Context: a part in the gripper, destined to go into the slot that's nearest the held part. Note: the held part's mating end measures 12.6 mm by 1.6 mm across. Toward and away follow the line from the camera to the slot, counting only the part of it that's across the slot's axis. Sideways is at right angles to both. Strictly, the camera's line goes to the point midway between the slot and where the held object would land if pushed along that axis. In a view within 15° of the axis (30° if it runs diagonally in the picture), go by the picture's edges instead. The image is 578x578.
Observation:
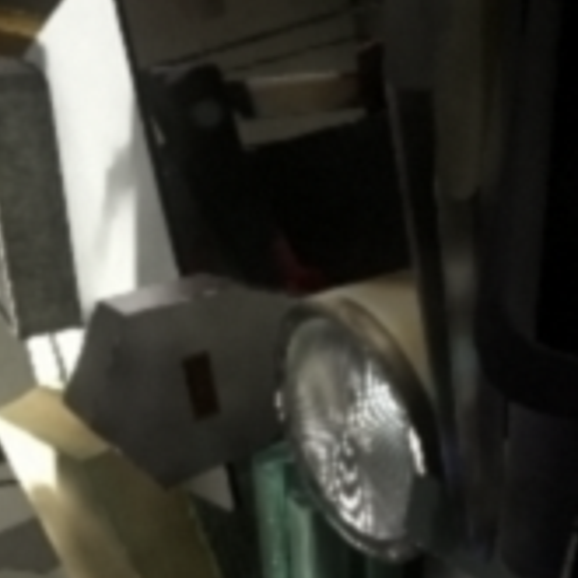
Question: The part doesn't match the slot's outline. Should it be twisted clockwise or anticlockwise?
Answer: anticlockwise
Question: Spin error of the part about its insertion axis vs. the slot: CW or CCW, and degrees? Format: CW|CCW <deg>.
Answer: CW 23.1
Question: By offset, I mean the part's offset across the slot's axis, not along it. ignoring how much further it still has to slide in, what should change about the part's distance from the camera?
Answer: make it farther
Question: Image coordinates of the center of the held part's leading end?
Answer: [409, 501]
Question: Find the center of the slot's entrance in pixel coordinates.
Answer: [201, 386]
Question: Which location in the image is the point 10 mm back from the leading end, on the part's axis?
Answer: [445, 520]
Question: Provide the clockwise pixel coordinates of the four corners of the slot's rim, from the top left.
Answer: [183, 361], [207, 353], [218, 410], [195, 419]
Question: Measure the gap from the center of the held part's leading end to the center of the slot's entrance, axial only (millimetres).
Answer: 101.3 mm
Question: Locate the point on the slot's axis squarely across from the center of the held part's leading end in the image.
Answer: [419, 518]
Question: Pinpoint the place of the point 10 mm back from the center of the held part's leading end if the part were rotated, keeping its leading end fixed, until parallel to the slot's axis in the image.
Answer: [444, 521]
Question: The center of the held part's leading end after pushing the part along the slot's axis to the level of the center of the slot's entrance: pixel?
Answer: [192, 373]
